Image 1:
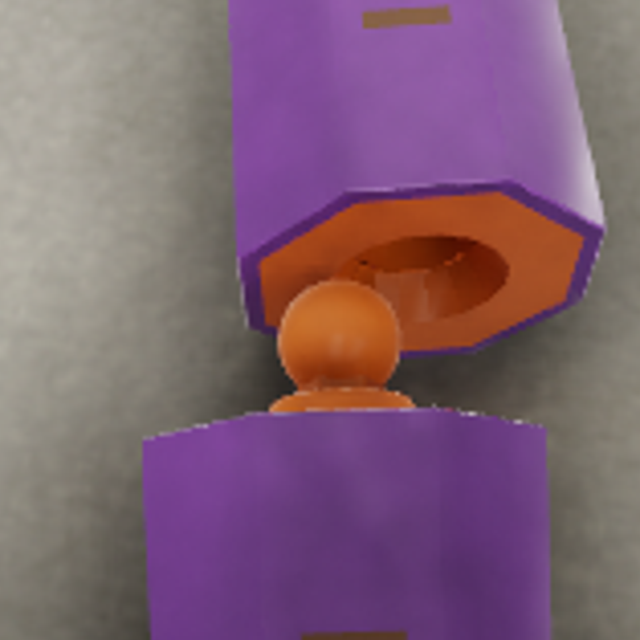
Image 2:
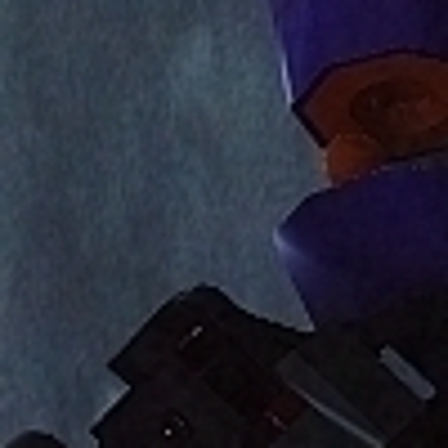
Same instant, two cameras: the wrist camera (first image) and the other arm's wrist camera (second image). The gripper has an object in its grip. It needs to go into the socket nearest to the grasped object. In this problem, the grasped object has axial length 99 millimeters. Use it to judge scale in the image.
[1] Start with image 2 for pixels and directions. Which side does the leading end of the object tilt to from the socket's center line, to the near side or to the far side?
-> near side
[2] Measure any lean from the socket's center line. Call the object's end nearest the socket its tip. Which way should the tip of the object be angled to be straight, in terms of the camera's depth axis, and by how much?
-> Away from the camera, 8.6°
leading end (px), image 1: [337, 282]
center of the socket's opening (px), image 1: [418, 280]
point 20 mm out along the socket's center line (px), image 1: [441, 476]
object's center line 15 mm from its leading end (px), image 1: [343, 446]
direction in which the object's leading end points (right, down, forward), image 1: [-0.03, -0.99, 0.15]
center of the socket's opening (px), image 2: [400, 105]
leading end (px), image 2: [345, 138]
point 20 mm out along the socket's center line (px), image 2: [423, 200]
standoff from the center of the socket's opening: 3.3 mm
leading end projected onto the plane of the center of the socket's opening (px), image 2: [341, 122]
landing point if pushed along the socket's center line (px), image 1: [334, 250]
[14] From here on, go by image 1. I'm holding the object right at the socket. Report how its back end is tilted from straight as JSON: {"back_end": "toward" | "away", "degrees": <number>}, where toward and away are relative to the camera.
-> {"back_end": "away", "degrees": 11.6}
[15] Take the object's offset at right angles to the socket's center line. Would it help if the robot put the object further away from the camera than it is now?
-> Yes
